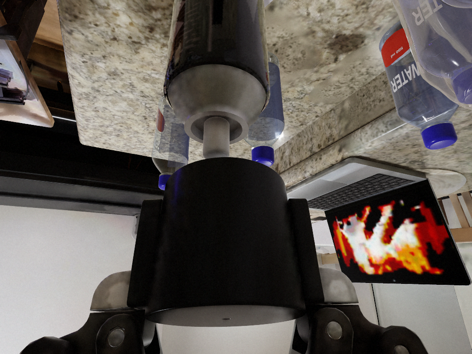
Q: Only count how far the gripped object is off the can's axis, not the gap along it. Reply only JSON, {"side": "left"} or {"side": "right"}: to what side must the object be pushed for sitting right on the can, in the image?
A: {"side": "left"}

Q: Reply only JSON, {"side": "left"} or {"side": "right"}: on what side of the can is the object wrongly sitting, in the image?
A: {"side": "right"}

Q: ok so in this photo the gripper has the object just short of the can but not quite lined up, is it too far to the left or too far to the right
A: too far to the right

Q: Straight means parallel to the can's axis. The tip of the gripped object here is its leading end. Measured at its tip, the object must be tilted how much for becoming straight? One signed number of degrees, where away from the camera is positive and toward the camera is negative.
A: -14.8°

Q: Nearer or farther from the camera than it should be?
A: farther
